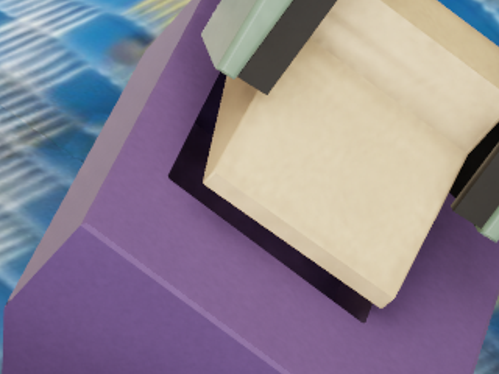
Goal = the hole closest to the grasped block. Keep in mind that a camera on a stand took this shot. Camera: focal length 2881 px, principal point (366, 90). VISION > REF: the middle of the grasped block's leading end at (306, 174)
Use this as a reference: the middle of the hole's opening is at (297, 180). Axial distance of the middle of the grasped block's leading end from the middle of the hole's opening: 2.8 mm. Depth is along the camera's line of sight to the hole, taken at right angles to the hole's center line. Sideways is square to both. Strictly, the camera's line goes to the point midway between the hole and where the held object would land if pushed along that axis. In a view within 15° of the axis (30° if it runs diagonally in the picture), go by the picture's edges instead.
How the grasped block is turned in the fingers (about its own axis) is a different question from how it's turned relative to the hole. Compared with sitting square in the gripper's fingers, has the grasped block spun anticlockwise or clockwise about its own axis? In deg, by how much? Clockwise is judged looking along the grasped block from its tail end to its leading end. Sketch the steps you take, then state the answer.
Across its leading end, its midline runs from (217, 110) to (393, 236)
Square in the fingers, that would run from (216, 115) to (393, 231)
So it's rolled about 4° clockwise
=> 4° clockwise
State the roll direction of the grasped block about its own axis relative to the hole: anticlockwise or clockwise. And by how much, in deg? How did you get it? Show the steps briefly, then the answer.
Across its leading end, its midline runs from (217, 110) to (393, 236)
Matched to the hole, that would run from (220, 102) to (390, 245)
So it's rolled about 8° anticlockwise
=> 8° anticlockwise
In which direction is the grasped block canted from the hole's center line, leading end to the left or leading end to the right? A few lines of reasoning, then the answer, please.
Leading end at (306, 174)
30 mm back along its center line: (398, 92)
If it were straight, that would be at (389, 89)
The difference has a component of 7.7 px to the right
At about 4.88 px/mm, that's 7.7 / 4.88 = 1.6 mm
Its tail end leans asin(1.6 / 30) = 3° that way, so its leading end points to the left
=> left
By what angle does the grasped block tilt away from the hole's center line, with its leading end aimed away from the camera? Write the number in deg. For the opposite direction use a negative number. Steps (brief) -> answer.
Leading end at (306, 174)
30 mm back along its center line: (398, 92)
If it were straight, that would be at (389, 89)
The difference has a component of 4.8 px further from the camera
At about 2.69 px/mm, that's 4.8 / 2.69 = 1.8 mm
Its tail end leans asin(1.8 / 30) = 3° that way, so its leading end points nearer to the camera
=> -3
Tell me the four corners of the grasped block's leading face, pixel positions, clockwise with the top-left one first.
(232, 43), (402, 167), (382, 310), (201, 182)
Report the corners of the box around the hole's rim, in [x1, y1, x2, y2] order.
[167, 44, 417, 324]
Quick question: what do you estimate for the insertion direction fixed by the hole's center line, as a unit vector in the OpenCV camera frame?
[-0.58, 0.59, 0.56]
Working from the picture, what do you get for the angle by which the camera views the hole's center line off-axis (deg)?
54
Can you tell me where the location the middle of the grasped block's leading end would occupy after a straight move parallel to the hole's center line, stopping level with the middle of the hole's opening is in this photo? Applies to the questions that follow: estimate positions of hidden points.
(298, 182)
